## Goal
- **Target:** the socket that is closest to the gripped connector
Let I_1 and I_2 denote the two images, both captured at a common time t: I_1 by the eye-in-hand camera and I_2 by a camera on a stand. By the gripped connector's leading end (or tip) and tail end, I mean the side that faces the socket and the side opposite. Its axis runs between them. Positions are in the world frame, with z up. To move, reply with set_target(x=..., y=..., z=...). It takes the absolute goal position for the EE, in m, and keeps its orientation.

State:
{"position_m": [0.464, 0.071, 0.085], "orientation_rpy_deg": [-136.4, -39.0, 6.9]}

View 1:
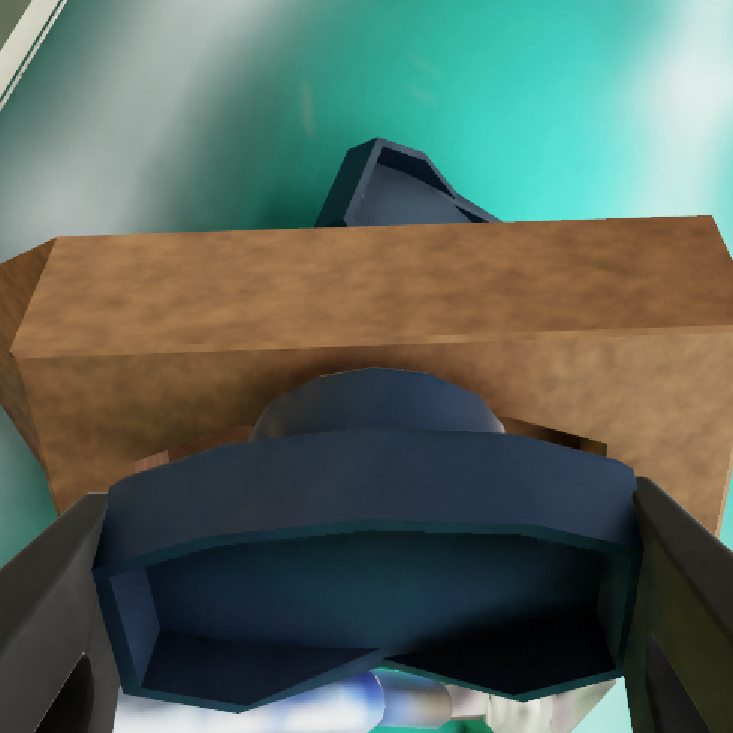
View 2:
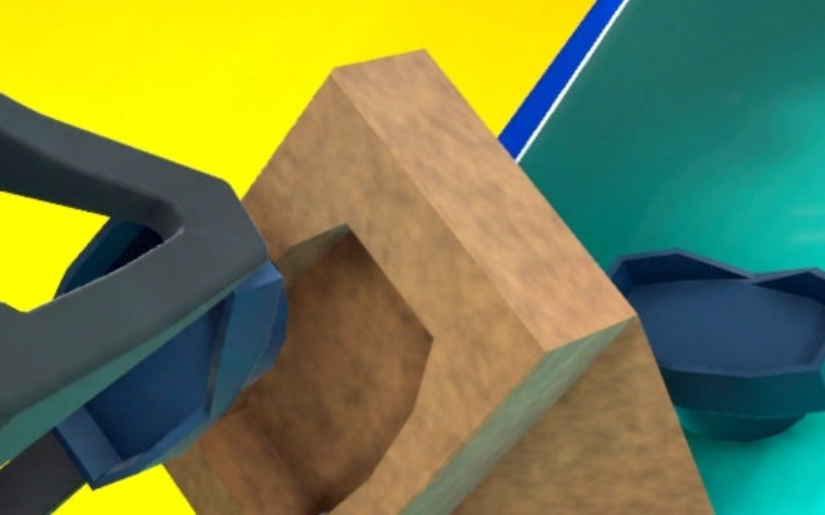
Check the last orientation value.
[-136.4, -39.0, 6.9]
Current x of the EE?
0.464
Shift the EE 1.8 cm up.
set_target(x=0.464, y=0.071, z=0.103)
